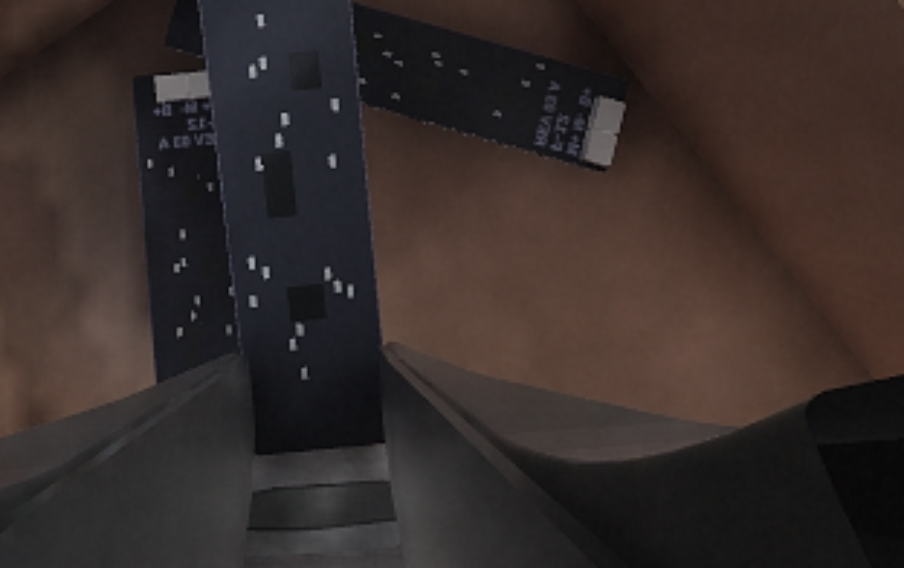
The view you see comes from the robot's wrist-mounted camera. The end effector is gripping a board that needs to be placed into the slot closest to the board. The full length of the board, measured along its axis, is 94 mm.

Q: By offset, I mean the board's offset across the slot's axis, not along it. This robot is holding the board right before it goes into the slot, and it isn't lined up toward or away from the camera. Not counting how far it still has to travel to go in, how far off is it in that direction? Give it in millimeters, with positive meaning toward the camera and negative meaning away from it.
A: -8.7 mm

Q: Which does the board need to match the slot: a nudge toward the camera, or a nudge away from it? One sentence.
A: It needs a nudge toward the camera.

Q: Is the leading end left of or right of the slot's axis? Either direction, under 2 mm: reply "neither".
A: neither

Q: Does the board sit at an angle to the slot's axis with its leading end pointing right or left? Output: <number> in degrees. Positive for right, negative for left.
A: 1

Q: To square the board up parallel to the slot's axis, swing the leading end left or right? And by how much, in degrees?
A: 1° left

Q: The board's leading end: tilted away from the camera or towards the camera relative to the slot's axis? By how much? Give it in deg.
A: 5° towards

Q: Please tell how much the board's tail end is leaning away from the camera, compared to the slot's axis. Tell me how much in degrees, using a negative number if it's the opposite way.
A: 5

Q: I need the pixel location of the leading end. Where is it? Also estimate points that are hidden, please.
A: (322, 447)

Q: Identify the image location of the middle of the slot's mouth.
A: (329, 505)

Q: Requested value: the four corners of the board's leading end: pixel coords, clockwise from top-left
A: (253, 451), (391, 439), (391, 443), (253, 456)

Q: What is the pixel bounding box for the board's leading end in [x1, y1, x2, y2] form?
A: [253, 439, 391, 456]

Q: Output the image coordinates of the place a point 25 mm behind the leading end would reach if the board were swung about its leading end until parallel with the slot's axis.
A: (309, 286)

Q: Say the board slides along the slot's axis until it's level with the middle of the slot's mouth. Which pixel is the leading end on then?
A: (323, 458)
